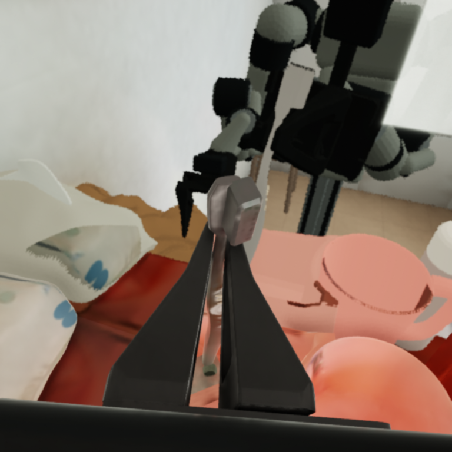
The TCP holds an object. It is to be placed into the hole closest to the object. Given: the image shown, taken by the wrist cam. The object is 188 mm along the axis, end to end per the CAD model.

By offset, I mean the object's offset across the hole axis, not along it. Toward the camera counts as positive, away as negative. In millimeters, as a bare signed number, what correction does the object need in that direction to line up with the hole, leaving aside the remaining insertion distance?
3.3
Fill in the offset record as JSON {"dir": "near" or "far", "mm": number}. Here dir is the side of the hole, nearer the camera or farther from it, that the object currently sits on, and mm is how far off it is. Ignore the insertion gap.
{"dir": "far", "mm": 3.3}
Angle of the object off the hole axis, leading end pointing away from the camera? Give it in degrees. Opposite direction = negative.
+12
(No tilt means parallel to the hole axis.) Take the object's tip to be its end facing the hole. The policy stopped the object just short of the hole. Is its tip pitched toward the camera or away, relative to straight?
Its tip is pitched away from the camera.
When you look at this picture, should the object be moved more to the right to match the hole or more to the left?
right
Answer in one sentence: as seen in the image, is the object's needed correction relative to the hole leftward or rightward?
Its needed correction is rightward.
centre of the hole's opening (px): (209, 369)
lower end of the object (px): (207, 361)
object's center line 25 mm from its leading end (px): (209, 350)
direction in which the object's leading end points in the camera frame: [-0.09, 0.60, 0.79]
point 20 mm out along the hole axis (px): (210, 356)
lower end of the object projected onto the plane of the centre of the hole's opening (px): (207, 365)
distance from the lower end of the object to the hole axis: 3.8 mm
